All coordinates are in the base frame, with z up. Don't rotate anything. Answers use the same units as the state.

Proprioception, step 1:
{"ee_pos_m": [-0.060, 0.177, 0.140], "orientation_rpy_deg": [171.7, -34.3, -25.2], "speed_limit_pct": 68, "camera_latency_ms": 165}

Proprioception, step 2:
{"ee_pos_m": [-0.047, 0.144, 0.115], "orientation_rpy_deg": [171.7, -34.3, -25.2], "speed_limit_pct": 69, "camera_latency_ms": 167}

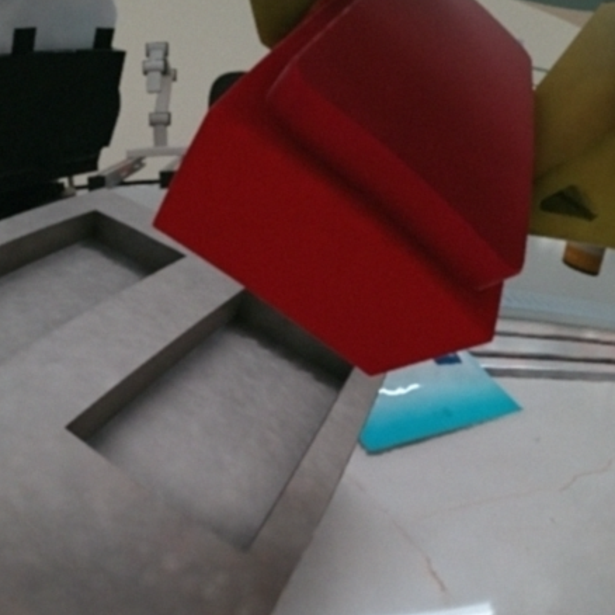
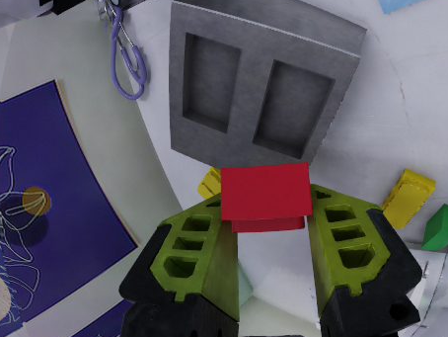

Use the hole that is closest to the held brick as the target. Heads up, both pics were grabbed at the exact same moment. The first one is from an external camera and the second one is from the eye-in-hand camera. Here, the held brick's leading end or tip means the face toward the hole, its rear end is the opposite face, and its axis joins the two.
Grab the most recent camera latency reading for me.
167 ms
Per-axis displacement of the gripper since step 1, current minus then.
[0.013, -0.033, -0.025]
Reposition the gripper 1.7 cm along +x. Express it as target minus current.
[0.017, 0.000, 0.000]
